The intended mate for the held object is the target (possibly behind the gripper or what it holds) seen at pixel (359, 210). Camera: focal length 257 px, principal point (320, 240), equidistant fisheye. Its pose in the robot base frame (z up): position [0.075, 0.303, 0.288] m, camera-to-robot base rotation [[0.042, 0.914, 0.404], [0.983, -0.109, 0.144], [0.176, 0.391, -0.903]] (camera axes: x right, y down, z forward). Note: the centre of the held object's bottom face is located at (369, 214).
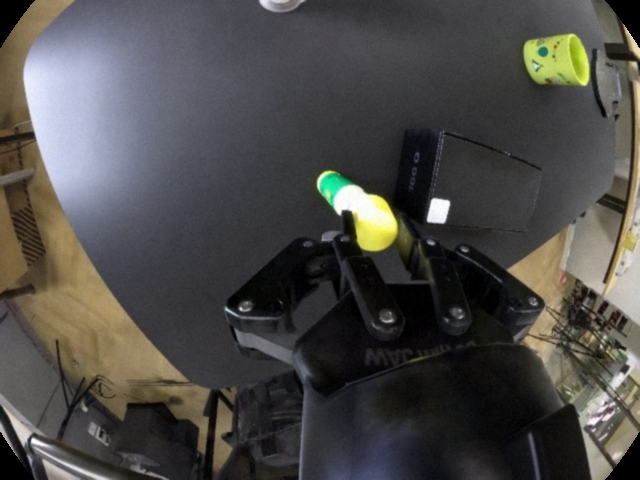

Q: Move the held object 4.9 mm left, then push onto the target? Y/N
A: No. Tilt the held object's rear end 12 degrees right and 6 degrees toward the top of the picture, pivoting on its leading end. Then make that move, and push it straight on.
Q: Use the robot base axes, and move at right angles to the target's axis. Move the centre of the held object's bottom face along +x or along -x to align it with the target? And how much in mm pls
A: -x, 0.8 mm
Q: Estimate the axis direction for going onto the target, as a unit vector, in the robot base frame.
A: [0.00, 0.00, -1.00]
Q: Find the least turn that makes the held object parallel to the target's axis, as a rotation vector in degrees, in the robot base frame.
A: [-12, -6, 0]
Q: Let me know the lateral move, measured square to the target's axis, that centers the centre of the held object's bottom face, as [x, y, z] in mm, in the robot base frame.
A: [-0.8, -4.8, 0.0]
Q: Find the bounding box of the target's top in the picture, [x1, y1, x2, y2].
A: [344, 194, 375, 225]
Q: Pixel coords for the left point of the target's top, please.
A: (344, 211)
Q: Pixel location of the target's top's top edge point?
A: (360, 194)
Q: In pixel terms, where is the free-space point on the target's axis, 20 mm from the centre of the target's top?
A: (369, 218)
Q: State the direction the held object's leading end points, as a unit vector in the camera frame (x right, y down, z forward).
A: [0.03, -0.49, 0.87]
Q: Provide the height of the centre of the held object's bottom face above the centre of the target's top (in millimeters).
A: 8.0 mm
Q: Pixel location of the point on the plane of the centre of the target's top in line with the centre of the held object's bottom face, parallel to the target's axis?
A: (365, 210)
